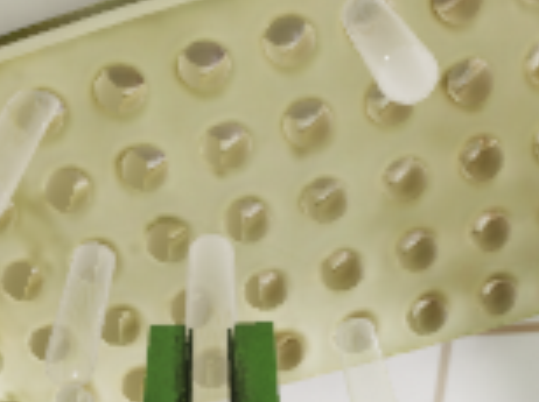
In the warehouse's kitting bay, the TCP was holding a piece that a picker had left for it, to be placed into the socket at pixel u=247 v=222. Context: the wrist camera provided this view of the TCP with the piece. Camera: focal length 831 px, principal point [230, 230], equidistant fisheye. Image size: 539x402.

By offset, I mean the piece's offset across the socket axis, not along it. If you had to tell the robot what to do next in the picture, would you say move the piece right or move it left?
I'd say move it right.
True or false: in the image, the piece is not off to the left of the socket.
False
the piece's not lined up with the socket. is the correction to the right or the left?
to the right
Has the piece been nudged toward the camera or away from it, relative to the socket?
Away from it
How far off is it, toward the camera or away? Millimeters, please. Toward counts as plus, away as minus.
-3 mm
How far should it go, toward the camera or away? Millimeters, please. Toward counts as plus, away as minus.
+3 mm
